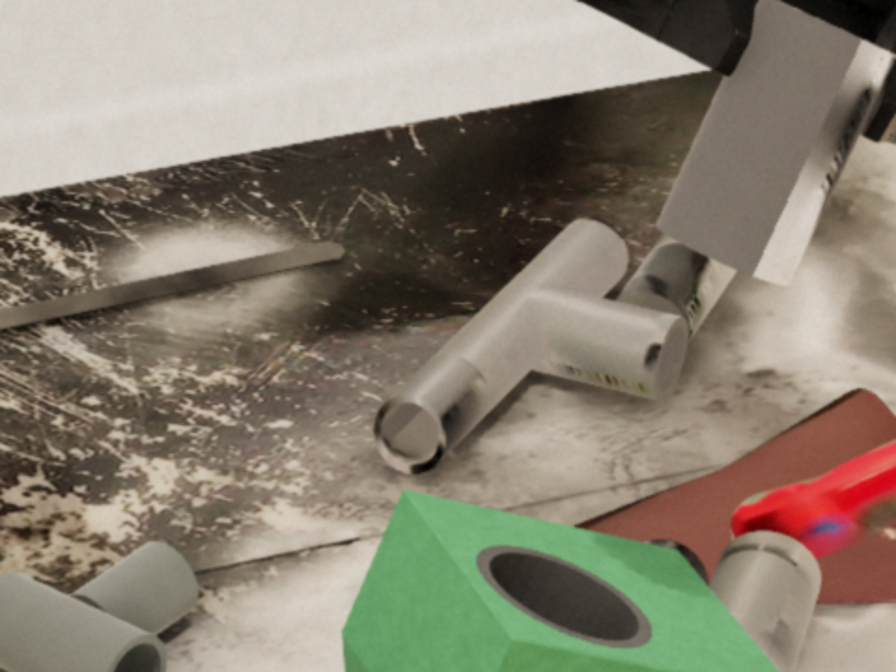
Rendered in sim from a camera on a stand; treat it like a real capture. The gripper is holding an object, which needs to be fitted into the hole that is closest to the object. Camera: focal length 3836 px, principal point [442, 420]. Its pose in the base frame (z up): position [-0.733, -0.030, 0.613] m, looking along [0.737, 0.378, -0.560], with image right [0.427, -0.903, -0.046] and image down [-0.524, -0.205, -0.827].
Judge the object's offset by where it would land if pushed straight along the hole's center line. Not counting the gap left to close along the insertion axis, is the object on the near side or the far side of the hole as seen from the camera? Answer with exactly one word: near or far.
far
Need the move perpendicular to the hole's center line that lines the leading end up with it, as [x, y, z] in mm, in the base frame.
[-10.2, -2.0, 3.8]
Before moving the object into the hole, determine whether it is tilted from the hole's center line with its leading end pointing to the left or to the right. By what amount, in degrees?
0 degrees
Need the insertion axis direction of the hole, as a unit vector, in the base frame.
[-0.38, 0.28, -0.88]
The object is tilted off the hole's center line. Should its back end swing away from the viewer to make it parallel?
No
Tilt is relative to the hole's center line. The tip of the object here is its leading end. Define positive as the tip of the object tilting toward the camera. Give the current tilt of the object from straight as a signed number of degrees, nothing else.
10
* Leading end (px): [722, 257]
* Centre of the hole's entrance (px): [565, 596]
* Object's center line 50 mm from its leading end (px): [815, 55]
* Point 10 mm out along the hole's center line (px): [581, 559]
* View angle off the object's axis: 85 degrees
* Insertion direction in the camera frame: [-0.38, 0.87, 0.32]
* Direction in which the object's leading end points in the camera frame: [-0.41, 0.90, 0.15]
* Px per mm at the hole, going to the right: 4.3
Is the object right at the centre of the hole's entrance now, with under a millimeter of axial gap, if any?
No
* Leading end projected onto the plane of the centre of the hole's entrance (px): [575, 582]
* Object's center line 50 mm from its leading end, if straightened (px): [811, 59]
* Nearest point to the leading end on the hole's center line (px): [713, 266]
